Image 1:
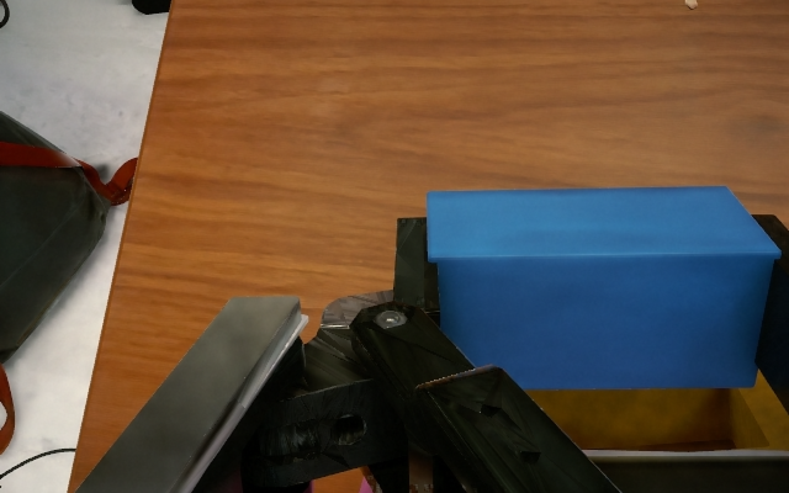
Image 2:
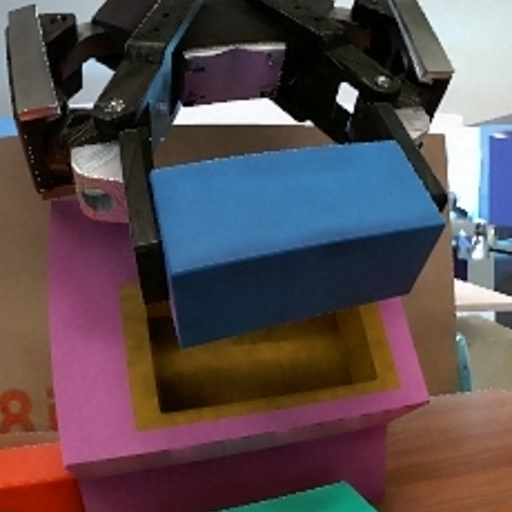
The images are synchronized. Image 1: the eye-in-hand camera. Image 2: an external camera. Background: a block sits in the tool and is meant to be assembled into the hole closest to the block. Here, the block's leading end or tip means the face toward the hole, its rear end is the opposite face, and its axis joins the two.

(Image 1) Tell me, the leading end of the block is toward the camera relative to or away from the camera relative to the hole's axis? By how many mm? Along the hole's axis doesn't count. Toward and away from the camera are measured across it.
toward, 9.8 mm
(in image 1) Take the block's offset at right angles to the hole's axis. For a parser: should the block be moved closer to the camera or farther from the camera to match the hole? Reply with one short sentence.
It should be moved farther from the camera.
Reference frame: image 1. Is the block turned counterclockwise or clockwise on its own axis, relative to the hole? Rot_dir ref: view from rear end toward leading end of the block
counterclockwise
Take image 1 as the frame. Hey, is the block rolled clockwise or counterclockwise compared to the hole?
counterclockwise
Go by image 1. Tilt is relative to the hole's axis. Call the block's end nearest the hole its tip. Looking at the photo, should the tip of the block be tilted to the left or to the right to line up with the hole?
To the right.
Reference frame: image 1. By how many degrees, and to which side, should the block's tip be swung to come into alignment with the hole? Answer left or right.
9 degrees, right
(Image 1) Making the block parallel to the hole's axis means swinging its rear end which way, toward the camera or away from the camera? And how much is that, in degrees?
away, 10°
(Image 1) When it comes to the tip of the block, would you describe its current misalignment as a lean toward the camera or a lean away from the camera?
Away
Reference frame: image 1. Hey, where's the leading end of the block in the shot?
(578, 347)
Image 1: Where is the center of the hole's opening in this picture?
(592, 418)
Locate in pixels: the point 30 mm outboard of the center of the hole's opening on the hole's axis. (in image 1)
(579, 287)
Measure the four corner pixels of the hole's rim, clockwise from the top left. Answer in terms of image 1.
(450, 395), (728, 372), (771, 446), (440, 469)
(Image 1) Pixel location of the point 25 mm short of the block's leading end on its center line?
(588, 234)
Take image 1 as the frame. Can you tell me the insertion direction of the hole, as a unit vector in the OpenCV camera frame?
[0.15, 0.95, 0.27]
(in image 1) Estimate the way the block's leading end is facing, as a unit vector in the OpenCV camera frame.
[0.03, 0.89, 0.45]
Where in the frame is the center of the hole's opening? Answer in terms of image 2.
(264, 339)
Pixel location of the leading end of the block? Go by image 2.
(284, 273)
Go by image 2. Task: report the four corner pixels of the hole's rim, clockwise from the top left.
(144, 293), (351, 279), (378, 380), (160, 414)
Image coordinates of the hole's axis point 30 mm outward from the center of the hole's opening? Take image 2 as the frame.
(296, 293)
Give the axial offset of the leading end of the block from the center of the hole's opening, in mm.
21.0 mm
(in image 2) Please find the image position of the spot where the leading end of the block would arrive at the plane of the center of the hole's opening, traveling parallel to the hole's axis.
(264, 306)
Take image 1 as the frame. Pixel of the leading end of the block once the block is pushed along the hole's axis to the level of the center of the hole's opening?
(588, 441)
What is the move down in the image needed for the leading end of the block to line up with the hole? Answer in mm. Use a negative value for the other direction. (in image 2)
9.8
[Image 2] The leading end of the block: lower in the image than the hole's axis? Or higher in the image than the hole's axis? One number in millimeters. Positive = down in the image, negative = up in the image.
-9.8
